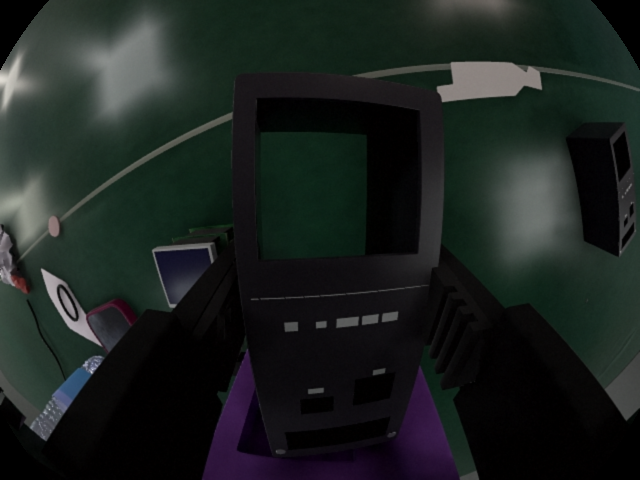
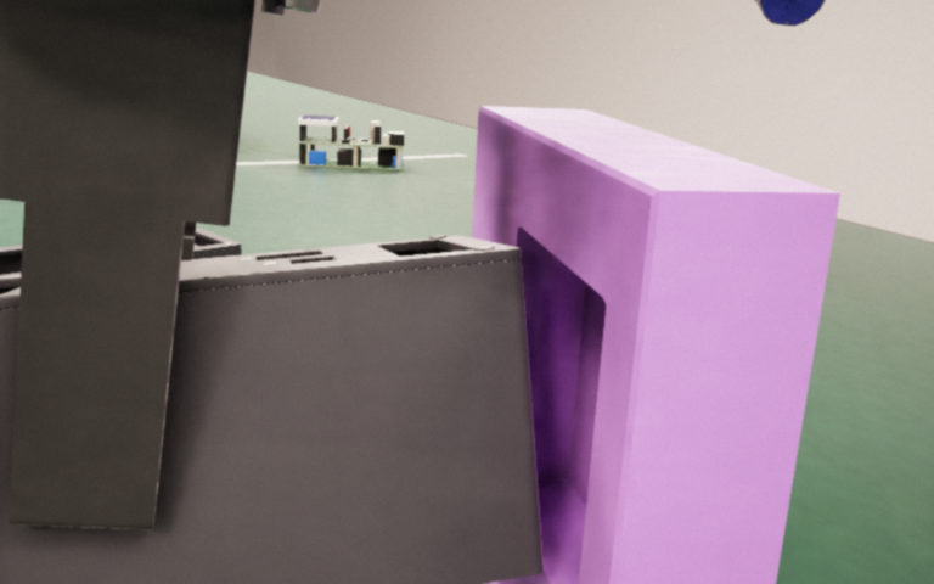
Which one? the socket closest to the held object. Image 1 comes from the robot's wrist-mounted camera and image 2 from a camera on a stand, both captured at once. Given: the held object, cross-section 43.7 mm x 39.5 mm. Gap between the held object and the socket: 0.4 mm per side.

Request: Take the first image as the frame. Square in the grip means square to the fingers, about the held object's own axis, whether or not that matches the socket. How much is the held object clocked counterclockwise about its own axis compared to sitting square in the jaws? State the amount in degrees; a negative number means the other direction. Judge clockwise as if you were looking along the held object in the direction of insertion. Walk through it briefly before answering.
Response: Across its leading end, its midline runs from (271, 409) to (376, 396)
Square in the fingers, that would run from (272, 402) to (378, 403)
So it's rolled about 10° counterclockwise
Answer: 10
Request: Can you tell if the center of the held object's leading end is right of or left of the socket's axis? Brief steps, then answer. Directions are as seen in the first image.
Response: Leading end at (325, 405), socket at (301, 409)
Gap along the axis ≈ 4.1 mm
Pushed straight in, it lands at (325, 410)
Its miss has a component of 24.1 px right
Scale that way ≈ 2.64 px/mm
Offset = 24.1 / 2.64 = 9.1 mm
Answer: right
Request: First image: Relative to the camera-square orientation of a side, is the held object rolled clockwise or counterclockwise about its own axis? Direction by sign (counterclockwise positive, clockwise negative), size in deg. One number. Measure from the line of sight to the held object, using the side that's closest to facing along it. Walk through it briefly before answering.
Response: Across its leading end, its midline runs from (271, 409) to (376, 396)
Square to the camera, that would run from (272, 402) to (378, 403)
So it's rolled about 10° counterclockwise
Answer: 10
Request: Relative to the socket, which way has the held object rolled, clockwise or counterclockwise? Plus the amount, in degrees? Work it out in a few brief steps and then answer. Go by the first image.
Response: Across its leading end, its midline runs from (271, 409) to (376, 396)
Matched to the socket, that would run from (272, 402) to (378, 403)
So it's rolled about 11° counterclockwise
Answer: counterclockwise, 11 degrees
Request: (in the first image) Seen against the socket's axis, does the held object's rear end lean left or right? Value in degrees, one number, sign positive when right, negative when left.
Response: 0
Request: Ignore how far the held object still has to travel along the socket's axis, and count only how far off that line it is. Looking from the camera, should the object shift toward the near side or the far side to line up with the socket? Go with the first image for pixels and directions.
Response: Far side
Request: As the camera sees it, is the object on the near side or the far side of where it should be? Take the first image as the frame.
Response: the near side
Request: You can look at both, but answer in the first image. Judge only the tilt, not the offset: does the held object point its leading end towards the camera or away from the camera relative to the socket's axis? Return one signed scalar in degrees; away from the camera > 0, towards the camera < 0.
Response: -5
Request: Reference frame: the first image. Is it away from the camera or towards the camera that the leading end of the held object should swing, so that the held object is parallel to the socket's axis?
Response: away
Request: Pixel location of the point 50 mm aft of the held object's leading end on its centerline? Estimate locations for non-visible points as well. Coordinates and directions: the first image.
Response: (326, 283)
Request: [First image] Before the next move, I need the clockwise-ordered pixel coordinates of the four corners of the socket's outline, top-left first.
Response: (261, 366), (350, 370), (357, 460), (236, 451)
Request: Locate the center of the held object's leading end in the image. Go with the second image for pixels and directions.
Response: (500, 384)
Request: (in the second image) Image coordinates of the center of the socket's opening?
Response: (543, 408)
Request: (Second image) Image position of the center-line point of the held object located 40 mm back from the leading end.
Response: (227, 417)
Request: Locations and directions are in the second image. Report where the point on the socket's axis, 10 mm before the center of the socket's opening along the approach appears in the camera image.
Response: (474, 410)
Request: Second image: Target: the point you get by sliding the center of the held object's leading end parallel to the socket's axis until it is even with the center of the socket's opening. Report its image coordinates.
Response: (526, 383)
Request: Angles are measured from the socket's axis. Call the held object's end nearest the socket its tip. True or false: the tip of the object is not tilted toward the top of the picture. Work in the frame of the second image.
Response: False
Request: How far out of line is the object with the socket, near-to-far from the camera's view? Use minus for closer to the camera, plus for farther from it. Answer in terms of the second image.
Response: +8.4 mm
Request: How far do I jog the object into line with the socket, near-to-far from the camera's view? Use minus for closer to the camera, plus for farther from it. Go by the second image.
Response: -8.4 mm
